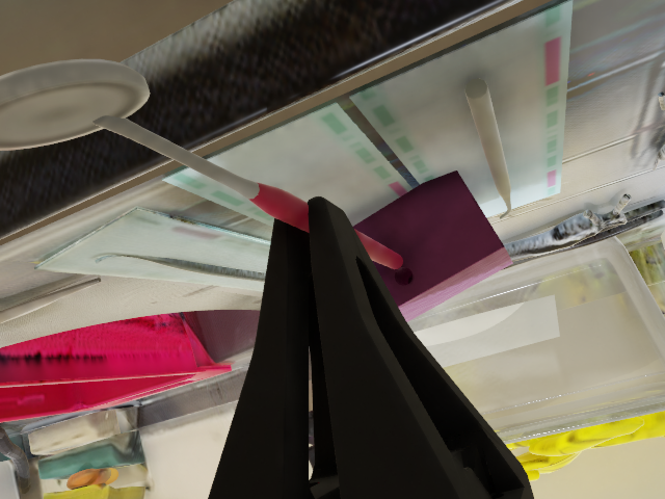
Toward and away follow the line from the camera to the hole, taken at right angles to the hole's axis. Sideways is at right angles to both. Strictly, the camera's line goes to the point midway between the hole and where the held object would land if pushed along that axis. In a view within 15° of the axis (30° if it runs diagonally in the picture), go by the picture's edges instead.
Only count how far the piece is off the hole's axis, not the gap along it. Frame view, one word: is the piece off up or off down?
up
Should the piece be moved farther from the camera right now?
No
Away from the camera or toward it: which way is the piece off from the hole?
away
